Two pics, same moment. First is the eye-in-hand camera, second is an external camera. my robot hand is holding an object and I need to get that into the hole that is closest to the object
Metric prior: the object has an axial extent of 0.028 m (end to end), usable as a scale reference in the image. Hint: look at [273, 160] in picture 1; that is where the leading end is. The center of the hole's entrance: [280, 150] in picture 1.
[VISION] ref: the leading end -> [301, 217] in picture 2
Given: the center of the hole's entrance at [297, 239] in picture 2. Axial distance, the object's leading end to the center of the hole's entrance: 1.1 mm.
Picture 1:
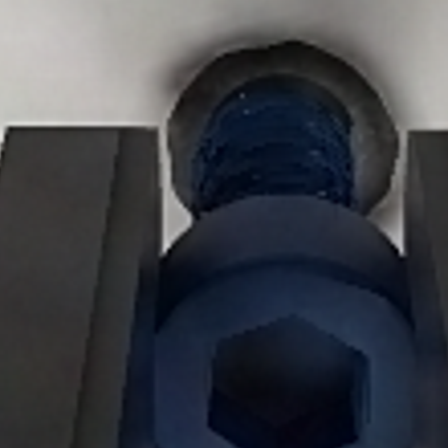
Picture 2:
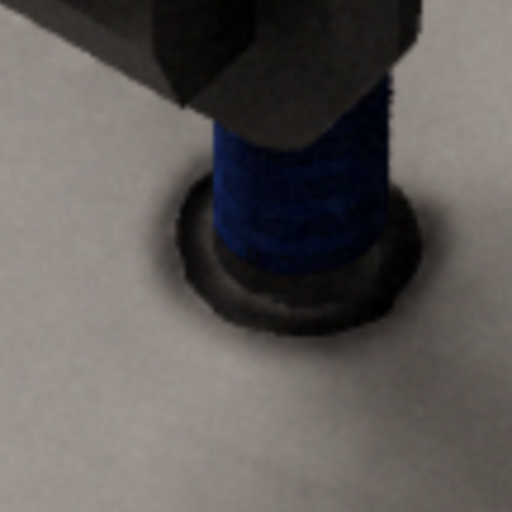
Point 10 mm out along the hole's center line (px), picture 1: [282, 201]
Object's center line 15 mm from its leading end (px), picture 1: [279, 276]
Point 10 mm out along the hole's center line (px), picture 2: [320, 103]
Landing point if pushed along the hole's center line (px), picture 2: [298, 231]
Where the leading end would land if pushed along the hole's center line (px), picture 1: [273, 155]

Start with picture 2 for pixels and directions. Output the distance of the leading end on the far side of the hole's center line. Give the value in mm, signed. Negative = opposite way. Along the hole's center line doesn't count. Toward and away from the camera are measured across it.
0.5

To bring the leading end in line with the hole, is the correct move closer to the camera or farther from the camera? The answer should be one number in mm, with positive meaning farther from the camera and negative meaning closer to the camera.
-0.5

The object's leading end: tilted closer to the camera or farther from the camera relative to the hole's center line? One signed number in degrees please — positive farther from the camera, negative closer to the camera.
-3
